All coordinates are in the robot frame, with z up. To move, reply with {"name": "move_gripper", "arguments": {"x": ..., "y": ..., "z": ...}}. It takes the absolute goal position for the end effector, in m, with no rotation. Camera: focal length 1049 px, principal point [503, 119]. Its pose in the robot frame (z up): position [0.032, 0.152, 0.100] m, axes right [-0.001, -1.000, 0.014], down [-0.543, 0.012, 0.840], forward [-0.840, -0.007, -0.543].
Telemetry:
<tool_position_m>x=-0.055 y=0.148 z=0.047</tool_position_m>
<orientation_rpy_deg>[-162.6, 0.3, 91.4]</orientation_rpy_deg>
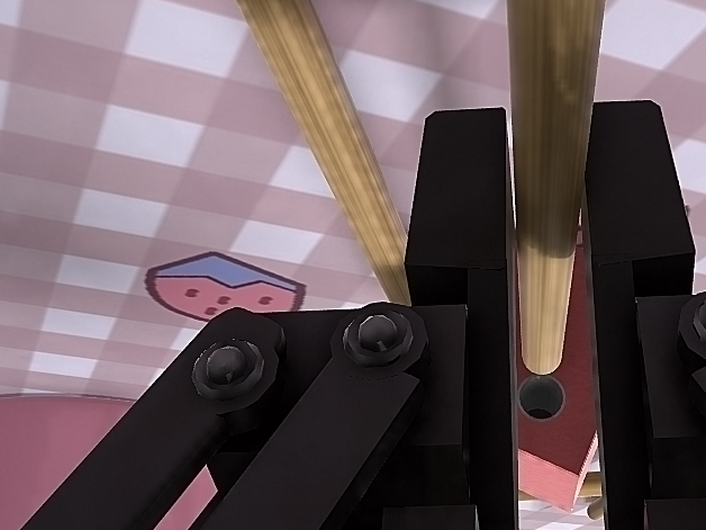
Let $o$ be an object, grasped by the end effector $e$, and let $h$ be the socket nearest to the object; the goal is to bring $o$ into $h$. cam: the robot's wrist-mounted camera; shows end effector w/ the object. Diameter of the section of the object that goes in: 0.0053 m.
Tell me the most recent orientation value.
[-162.6, 0.3, 91.4]

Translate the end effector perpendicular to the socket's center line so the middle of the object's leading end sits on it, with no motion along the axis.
{"name": "move_gripper", "arguments": {"x": -0.055, "y": 0.148, "z": 0.047}}
